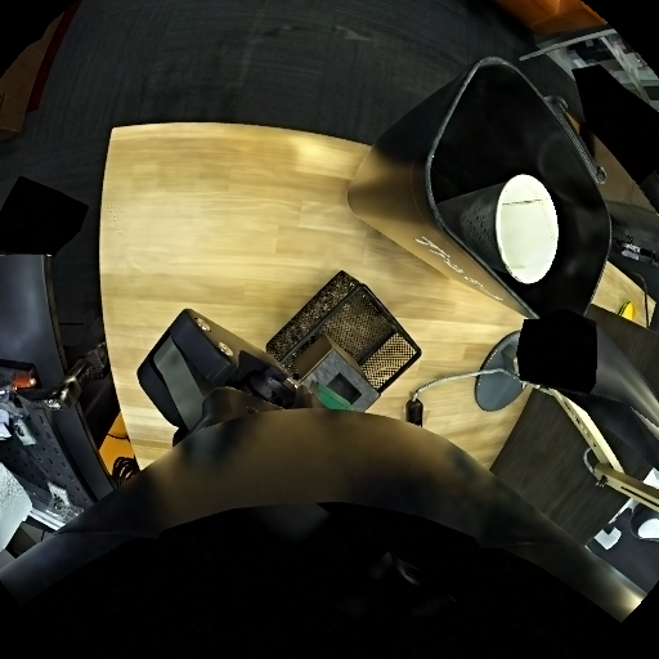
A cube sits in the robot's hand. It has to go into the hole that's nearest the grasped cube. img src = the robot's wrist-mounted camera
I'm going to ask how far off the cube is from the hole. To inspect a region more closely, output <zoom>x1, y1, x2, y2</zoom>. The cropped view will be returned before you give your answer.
<zoom>250, 310, 390, 450</zoom>
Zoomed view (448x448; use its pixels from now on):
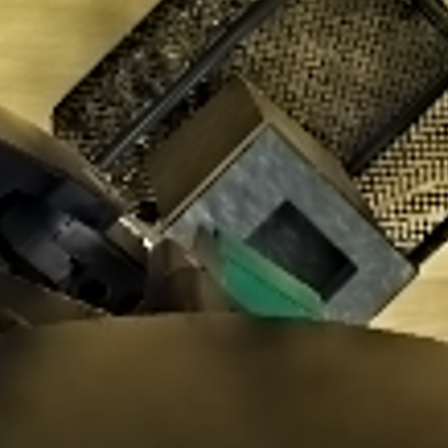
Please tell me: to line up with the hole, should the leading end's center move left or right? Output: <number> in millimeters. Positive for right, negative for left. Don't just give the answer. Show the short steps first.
Leading end at [234, 309], hole at [287, 270]
Gap along the axis ≈ 51.9 mm
Pushed straight in, it lands at [233, 261]
Its miss has a component of 54.1 px left
Scale that way ≈ 3.85 px/mm
Offset = 54.1 / 3.85 = 14.1 mm
Answer: +14.1
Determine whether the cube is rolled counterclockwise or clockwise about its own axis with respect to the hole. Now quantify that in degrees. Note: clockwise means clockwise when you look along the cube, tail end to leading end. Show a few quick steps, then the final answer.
Across its leading end, its midline runs from [182, 275] to [285, 342]
Matched to the hole, that would run from [189, 266] to [278, 350]
So it's rolled about 10° counterclockwise
Answer: counterclockwise, 10 deg
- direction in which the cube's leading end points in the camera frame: [-0.02, 0.02, 1.00]
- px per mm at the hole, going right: 3.8
